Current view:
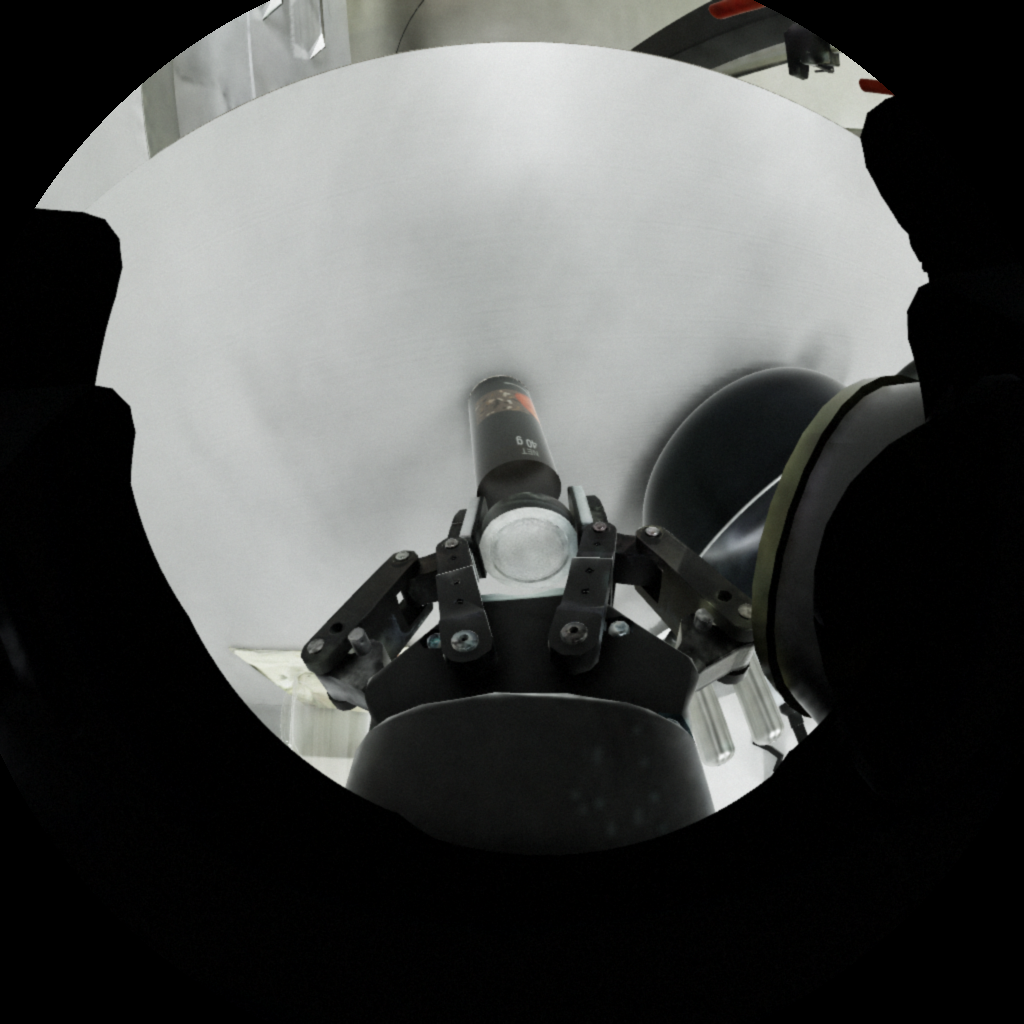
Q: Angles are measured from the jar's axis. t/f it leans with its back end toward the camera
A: true
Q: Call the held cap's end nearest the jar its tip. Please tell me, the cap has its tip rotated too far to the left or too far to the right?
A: Too far to the right.
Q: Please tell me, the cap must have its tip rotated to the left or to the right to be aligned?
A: To the left.
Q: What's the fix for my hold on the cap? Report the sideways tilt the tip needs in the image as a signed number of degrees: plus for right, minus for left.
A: -5°
